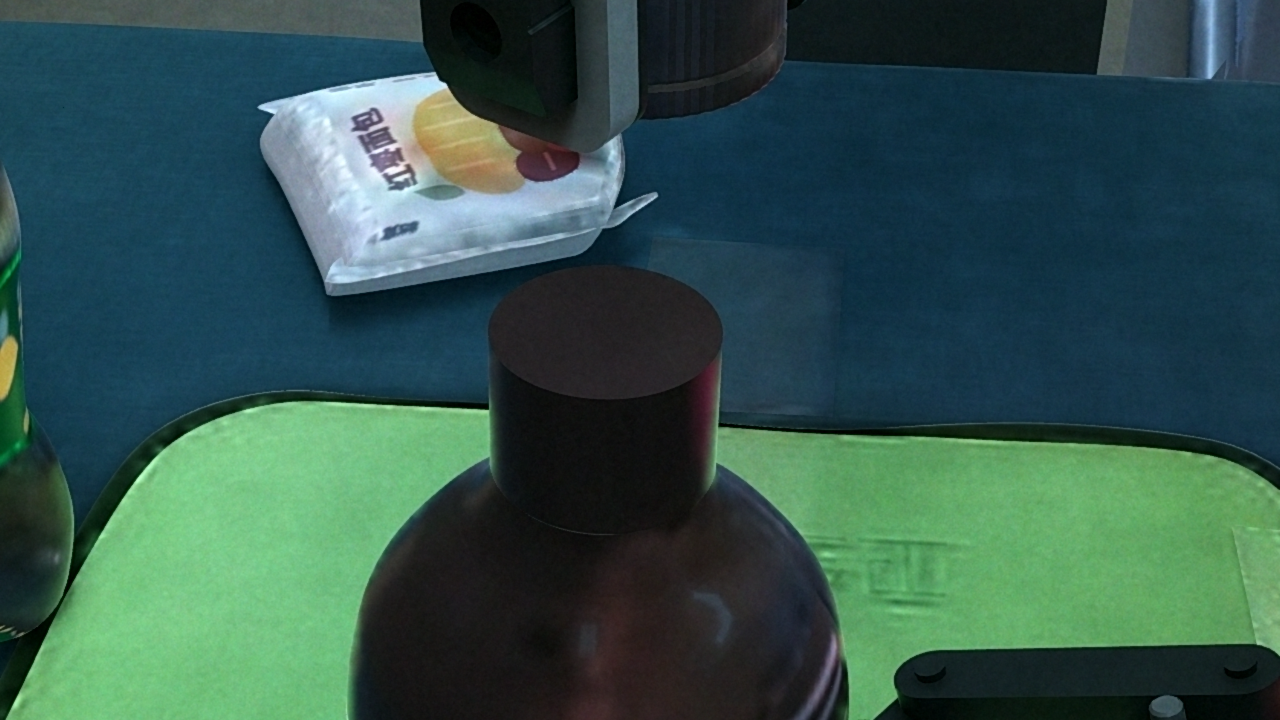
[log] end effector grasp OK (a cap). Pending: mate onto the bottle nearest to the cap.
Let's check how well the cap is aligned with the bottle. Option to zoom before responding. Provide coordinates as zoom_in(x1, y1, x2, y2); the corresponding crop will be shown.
zoom_in(410, 0, 1040, 630)
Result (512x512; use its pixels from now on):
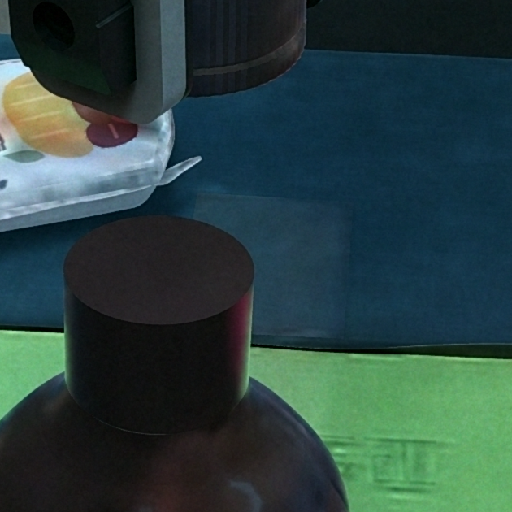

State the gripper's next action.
Move the cap 0.35 cm left and 0.52 cm to the near side. Then push it straight on.

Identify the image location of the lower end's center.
[185, 41]

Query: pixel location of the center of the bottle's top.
[158, 267]

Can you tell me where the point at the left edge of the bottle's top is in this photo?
[62, 266]

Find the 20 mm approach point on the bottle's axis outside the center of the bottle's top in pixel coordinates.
[159, 149]

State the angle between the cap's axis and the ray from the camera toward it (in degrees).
62°

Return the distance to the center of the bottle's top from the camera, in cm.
26.8 cm

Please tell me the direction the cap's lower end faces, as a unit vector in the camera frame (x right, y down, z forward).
[0.00, 0.81, 0.59]

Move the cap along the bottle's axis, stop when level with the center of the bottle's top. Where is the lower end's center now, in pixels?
[183, 247]

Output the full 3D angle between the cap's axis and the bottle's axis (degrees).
1°
